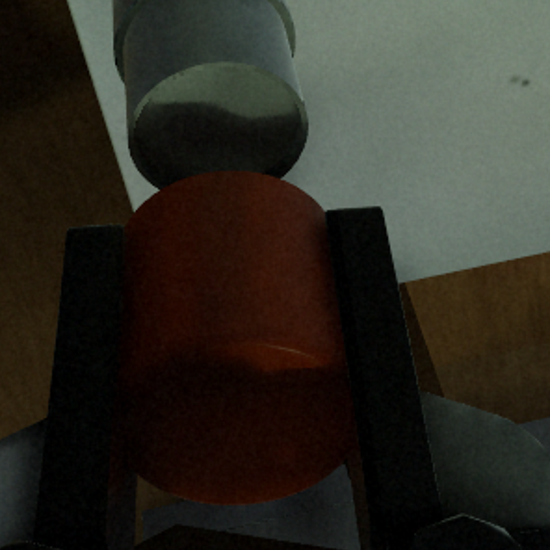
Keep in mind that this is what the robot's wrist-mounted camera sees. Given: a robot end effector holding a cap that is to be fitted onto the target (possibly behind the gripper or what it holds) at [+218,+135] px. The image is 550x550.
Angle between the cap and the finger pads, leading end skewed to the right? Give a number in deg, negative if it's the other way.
-1
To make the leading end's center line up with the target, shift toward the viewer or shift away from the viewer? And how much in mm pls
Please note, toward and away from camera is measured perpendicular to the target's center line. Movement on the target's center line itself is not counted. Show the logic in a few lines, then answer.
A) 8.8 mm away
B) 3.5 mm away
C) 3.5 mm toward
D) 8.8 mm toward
Leading end at [228, 253], target at [218, 135]
Gap along the axis ≈ 12.1 mm
Pushed straight on, it lands at [218, 185]
Its miss has a component of 49.7 px away from the viewer
Scale that way ≈ 5.66 px/mm
Offset = 49.7 / 5.66 = 8.8 mm
Answer: D
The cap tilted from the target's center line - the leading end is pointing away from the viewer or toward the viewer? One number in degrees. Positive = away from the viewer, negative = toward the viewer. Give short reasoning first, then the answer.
If it were straight, the cap would be seen about 47° from end-on
It's seen about 45° from end-on
Its rear end leans 47 - 45 = 2° toward the viewer, so its leading end points away from the viewer
Answer: 2
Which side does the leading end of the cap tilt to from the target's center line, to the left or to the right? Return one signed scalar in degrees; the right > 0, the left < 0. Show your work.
Leading end at [228, 253]
20 mm back along its center line: [236, 388]
If it were straight, that would be at [247, 390]
The difference has a component of 11.0 px to the left
At about 9.11 px/mm, that's 11.0 / 9.11 = 1.2 mm
Its rear end leans asin(1.2 / 20) = 3° that way, so its leading end points to the right
Answer: 3
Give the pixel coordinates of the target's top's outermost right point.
[308, 121]
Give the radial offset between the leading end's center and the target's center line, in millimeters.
8.8 mm
